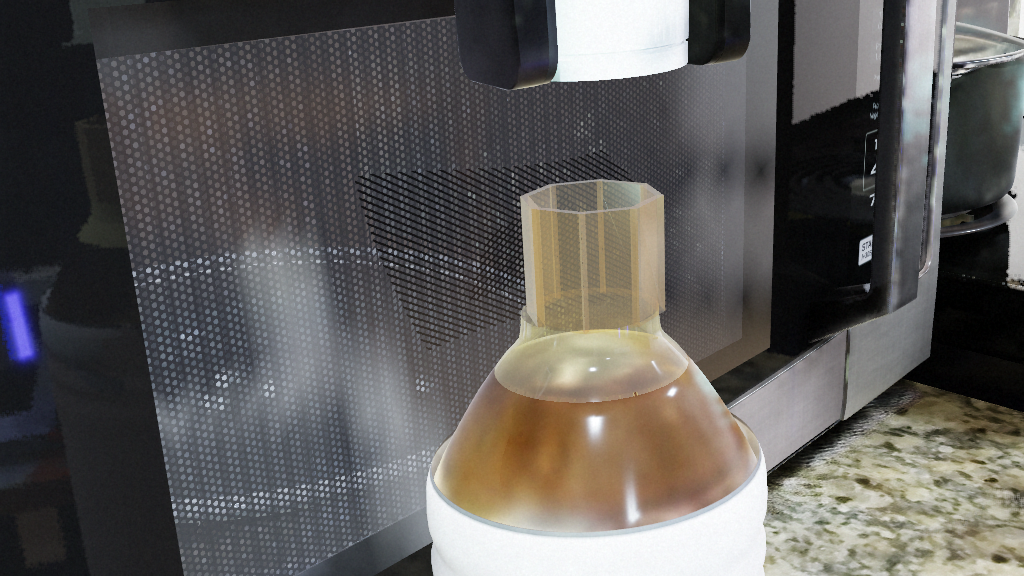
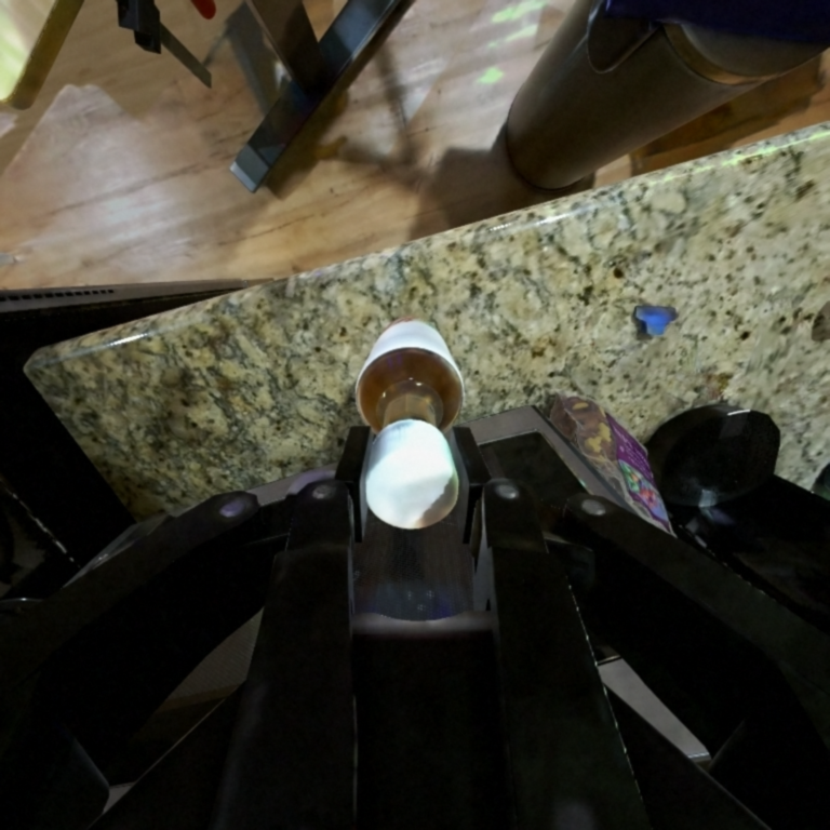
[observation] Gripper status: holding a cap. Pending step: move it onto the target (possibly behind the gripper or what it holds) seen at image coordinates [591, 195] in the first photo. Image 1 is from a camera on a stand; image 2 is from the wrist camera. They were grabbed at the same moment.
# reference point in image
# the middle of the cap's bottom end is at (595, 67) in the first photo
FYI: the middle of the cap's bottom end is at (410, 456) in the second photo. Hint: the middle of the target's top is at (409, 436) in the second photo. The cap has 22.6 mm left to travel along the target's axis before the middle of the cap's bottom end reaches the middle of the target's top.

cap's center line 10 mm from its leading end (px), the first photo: (592, 5)
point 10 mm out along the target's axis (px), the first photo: (589, 139)
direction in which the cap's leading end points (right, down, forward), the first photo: [0.07, 0.94, 0.33]
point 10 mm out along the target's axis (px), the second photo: (409, 447)
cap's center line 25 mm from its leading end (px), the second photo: (411, 496)
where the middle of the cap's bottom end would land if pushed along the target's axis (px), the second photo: (410, 430)
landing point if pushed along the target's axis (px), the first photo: (599, 199)

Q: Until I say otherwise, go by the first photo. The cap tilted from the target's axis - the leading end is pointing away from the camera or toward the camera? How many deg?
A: away, 1°

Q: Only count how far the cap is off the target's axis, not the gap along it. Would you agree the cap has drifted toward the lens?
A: Yes

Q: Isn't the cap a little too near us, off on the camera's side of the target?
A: Yes
